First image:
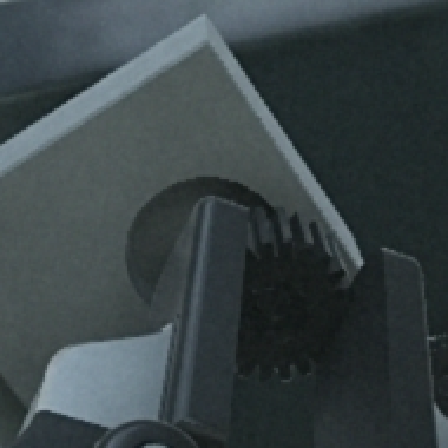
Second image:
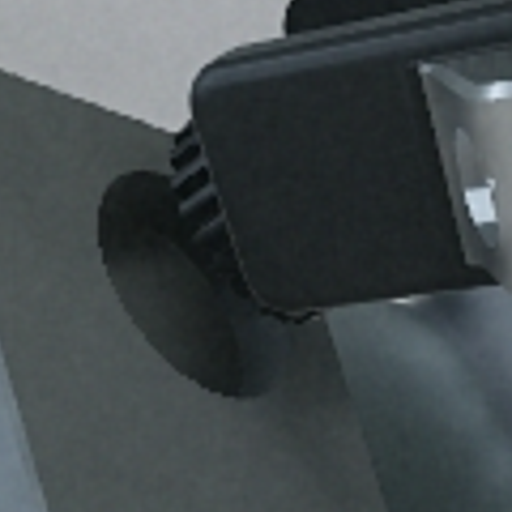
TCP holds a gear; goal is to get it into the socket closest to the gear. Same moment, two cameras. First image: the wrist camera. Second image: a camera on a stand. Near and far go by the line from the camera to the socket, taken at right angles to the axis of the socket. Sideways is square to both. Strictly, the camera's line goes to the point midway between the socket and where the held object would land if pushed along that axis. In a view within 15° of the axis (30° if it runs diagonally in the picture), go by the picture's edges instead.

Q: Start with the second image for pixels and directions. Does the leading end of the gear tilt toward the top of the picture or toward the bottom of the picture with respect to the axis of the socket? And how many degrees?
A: Up, 2°
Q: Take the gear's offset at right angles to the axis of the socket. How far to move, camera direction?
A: 9.0 mm toward the camera.
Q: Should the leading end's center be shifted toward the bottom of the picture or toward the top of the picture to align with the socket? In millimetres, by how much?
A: Down, 1.7 mm
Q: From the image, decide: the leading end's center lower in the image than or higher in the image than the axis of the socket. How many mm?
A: Higher, 1.7 mm
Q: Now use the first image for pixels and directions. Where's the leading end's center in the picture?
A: (268, 274)
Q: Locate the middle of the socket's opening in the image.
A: (206, 254)
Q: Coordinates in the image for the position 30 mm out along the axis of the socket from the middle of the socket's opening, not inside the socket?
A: (211, 351)
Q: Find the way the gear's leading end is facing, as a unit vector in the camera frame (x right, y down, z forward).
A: [-0.08, -0.30, 0.95]
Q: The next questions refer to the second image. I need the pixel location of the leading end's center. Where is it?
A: (249, 225)
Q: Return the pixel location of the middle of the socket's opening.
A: (199, 285)
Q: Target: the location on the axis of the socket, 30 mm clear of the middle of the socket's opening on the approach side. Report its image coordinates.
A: (434, 116)
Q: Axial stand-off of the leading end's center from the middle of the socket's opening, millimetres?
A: 2.9 mm
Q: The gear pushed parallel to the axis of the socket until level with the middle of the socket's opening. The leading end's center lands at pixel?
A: (229, 240)
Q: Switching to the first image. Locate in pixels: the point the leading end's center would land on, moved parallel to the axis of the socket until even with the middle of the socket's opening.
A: (266, 266)
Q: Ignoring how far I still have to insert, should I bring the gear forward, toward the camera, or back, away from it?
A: I should bring it forward.
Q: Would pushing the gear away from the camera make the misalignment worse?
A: Yes
